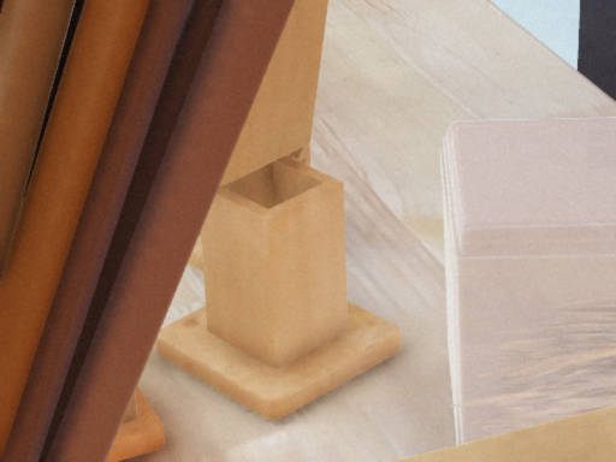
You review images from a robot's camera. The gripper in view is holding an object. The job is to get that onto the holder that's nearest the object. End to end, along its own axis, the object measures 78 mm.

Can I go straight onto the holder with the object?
No. Tilt the object's upper end 8° left, pivoting on its lower end. Roll it 9° clockwise, as seen from its upper end. Move the object 16 mm right and 14 mm closer to the camera. Then slide it straight on.
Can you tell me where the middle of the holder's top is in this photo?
[270, 182]
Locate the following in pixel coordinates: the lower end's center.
[213, 138]
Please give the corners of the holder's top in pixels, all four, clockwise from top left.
[194, 183], [272, 147], [346, 181], [268, 219]
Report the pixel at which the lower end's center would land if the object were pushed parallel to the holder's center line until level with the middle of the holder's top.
[215, 163]
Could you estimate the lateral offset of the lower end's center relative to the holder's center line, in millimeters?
21 mm
